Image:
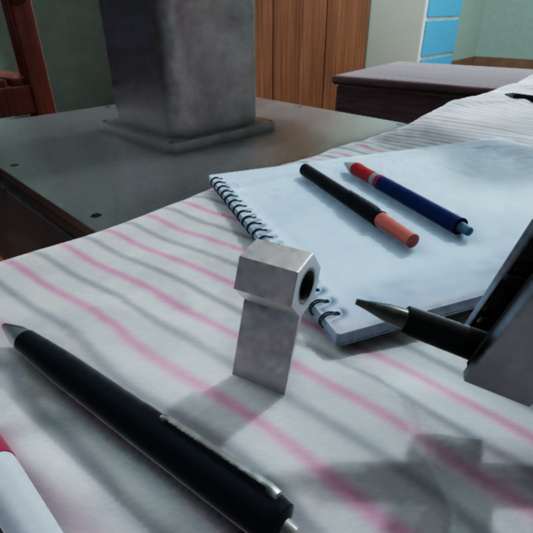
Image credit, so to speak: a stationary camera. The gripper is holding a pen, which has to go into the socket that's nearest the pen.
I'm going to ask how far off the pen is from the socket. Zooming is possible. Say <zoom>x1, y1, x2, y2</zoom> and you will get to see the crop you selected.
<zoom>270, 190, 470, 390</zoom>
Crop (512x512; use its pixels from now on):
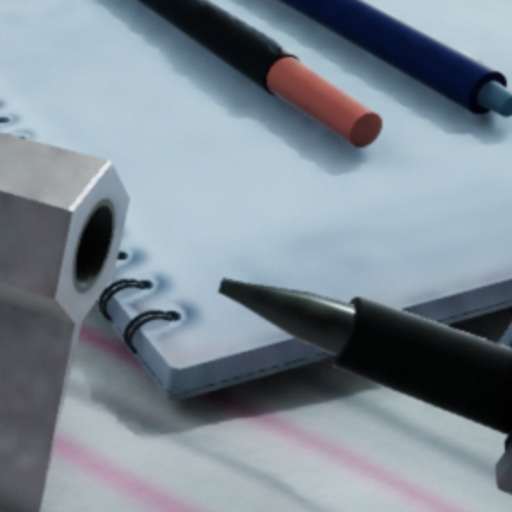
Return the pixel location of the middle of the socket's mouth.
(94, 246)
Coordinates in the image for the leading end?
(220, 285)
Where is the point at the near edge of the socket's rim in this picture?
(79, 241)
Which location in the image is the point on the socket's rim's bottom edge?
(82, 286)
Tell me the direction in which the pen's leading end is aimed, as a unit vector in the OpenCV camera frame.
[-0.93, -0.34, 0.12]
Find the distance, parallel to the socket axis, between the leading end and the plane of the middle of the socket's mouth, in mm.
18 mm
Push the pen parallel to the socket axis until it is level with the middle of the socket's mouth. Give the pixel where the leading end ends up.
(94, 247)
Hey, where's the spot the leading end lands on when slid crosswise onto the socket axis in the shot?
(220, 283)
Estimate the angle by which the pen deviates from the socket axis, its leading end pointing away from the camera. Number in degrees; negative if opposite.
-19.4
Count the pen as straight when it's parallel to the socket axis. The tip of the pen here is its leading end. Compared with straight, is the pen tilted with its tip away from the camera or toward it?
It's tilted with its tip toward the camera.
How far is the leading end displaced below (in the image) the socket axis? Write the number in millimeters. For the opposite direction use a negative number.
0
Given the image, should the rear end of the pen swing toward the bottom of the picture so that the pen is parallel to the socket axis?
No
